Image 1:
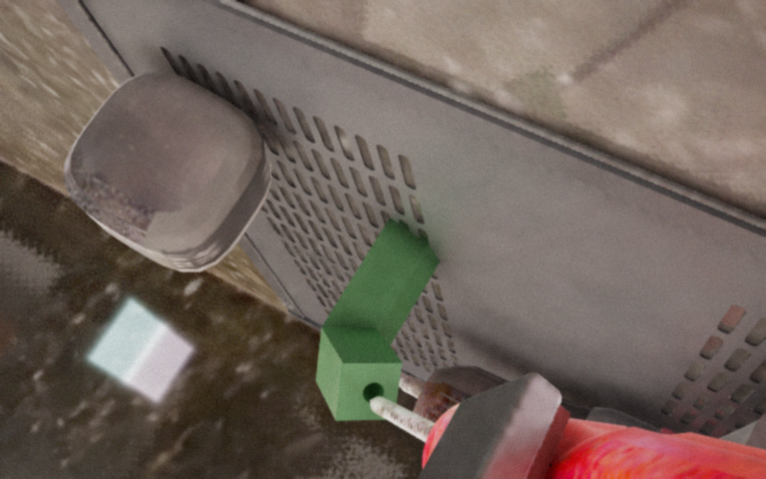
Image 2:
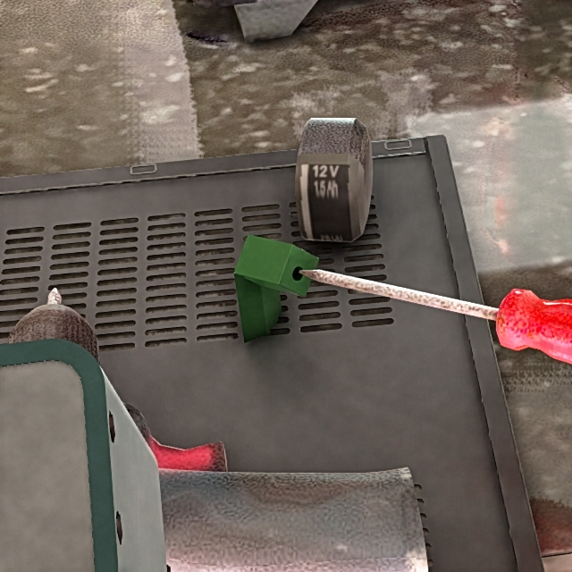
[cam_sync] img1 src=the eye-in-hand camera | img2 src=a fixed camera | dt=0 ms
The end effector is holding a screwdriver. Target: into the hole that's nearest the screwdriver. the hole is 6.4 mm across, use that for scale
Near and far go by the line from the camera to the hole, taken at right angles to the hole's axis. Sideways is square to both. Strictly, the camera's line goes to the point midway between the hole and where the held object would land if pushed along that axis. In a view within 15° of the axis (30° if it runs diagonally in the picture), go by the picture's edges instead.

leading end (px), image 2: (299, 271)
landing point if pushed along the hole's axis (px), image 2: (296, 270)
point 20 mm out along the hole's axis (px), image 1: (393, 424)
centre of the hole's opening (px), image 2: (297, 273)
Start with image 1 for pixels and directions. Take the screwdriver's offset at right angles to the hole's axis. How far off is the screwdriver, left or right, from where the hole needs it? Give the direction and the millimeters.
1.7 mm left
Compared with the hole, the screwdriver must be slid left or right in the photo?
Right
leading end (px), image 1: (371, 401)
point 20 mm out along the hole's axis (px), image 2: (332, 282)
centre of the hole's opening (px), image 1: (373, 392)
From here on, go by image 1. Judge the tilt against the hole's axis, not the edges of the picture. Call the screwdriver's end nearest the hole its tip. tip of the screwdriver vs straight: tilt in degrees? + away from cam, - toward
+18°
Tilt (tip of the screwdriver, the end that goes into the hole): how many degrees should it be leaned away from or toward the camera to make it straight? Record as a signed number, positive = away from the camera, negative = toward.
-18°
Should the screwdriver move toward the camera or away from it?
toward
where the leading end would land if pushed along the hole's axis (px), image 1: (369, 398)
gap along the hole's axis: 2.0 mm
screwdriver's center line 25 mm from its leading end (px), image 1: (393, 413)
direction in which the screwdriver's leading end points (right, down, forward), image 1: [-0.24, 0.06, 0.97]
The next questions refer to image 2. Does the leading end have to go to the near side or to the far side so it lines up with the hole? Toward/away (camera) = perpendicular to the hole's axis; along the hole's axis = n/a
far side
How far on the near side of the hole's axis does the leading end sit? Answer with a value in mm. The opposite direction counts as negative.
1.5
